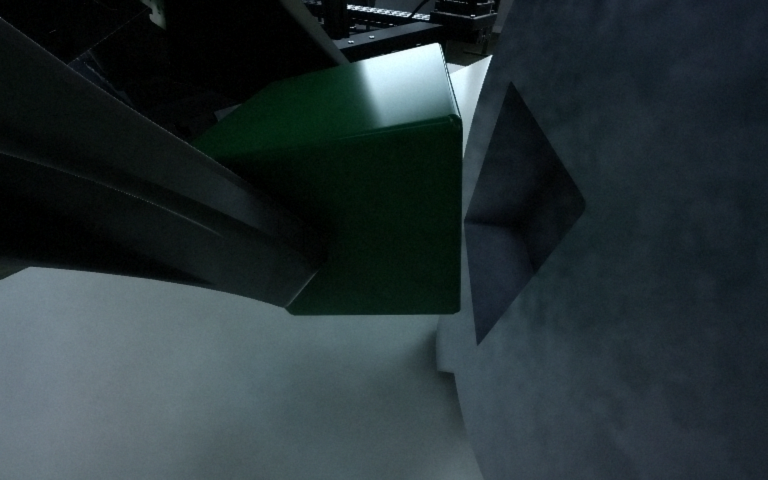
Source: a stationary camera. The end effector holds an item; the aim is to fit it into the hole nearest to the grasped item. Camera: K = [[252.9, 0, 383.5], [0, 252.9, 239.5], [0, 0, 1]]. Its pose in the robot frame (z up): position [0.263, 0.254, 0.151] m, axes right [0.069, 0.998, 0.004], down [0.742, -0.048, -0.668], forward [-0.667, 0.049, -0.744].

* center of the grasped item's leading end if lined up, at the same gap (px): x=444, y=213
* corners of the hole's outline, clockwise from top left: x=510, y=79, x=588, y=205, x=477, y=347, x=463, y=221
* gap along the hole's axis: 13 mm
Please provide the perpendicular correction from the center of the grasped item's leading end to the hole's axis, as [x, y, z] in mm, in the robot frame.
[1.2, -0.2, -10.3]
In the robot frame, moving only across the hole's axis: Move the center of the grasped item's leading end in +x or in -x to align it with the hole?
+x
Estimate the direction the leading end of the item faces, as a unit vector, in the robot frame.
[0.16, 0.96, 0.21]
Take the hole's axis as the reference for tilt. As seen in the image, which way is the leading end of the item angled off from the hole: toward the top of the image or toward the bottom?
top
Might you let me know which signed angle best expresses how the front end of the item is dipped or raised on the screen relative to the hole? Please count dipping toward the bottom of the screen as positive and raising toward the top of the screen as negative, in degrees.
-11°
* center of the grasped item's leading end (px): x=451, y=179
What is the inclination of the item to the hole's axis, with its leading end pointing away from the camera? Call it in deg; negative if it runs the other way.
-6
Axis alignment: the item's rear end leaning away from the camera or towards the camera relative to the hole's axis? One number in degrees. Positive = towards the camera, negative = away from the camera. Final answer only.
-6
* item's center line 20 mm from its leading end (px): x=375, y=188
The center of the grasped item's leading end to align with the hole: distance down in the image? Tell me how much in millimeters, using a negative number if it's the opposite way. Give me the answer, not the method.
+9
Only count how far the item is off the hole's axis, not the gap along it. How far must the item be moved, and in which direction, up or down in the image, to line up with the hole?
9 mm down
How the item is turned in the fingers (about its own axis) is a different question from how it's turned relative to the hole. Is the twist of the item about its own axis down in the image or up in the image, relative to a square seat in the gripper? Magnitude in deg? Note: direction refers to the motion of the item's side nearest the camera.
1° up
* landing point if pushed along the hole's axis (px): x=505, y=184
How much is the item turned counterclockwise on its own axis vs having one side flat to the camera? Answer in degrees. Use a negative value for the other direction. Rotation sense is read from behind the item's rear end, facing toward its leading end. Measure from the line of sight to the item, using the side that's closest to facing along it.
-34
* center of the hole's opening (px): x=493, y=217
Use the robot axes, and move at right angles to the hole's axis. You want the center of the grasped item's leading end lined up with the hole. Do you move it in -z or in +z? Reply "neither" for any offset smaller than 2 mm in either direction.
-z
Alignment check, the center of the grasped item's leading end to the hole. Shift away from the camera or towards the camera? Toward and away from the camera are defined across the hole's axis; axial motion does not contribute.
away
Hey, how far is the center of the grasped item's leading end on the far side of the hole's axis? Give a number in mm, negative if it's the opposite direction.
-5
